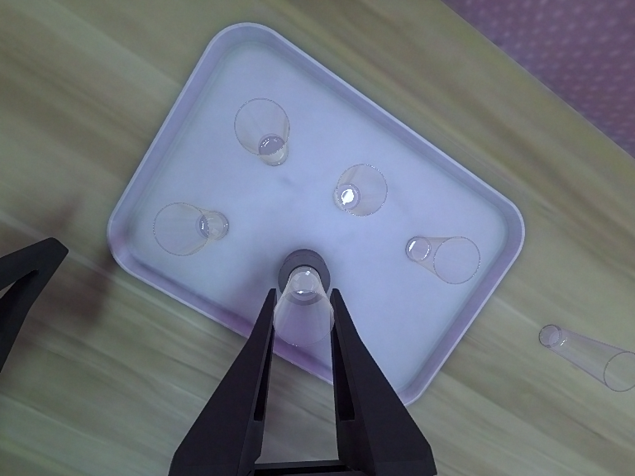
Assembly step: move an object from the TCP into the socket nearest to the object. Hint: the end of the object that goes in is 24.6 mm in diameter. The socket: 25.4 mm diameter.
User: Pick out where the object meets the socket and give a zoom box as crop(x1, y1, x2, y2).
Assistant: crop(240, 240, 340, 340)
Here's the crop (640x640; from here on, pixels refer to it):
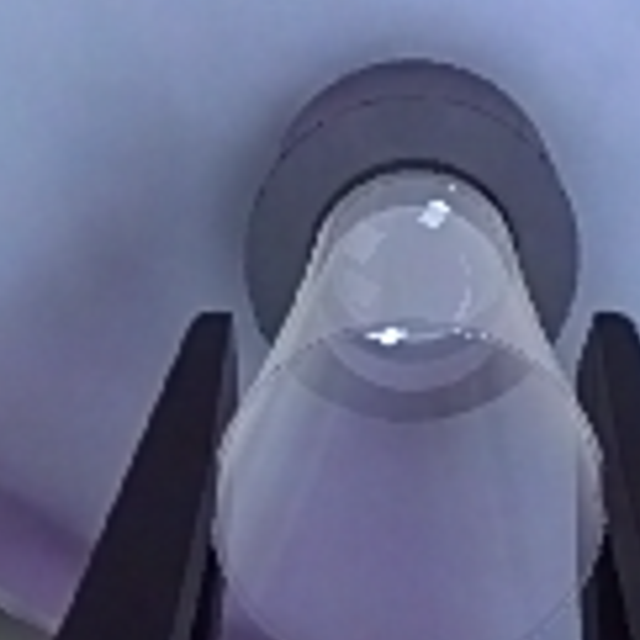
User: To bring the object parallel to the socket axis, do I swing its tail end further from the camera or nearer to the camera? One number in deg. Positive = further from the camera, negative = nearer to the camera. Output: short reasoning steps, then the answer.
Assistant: Leading end at (414, 261)
50 mm back along its center line: (407, 479)
If it were straight, that would be at (418, 427)
The difference has a component of 52.7 px further from the camera
At about 11.15 px/mm, that's 52.7 / 11.15 = 4.7 mm
Its tail end leans asin(4.7 / 50) = 5° that way, so its leading end points nearer to the camera
So: -5
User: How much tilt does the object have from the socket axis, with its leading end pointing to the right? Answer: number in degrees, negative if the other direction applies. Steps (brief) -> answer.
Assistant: Leading end at (414, 261)
50 mm back along its center line: (407, 479)
If it were straight, that would be at (418, 427)
The difference has a component of 11.4 px to the left
At about 11.61 px/mm, that's 11.4 / 11.61 = 1.0 mm
Its tail end leans asin(1.0 / 50) = 1° that way, so its leading end points to the right
So: 1
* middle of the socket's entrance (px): (413, 261)
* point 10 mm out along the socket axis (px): (413, 286)
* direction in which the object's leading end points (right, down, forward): [-0.04, -0.19, 0.98]
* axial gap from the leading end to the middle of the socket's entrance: 1.4 mm
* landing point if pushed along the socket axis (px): (414, 258)
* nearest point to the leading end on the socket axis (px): (413, 264)
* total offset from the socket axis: 0.4 mm
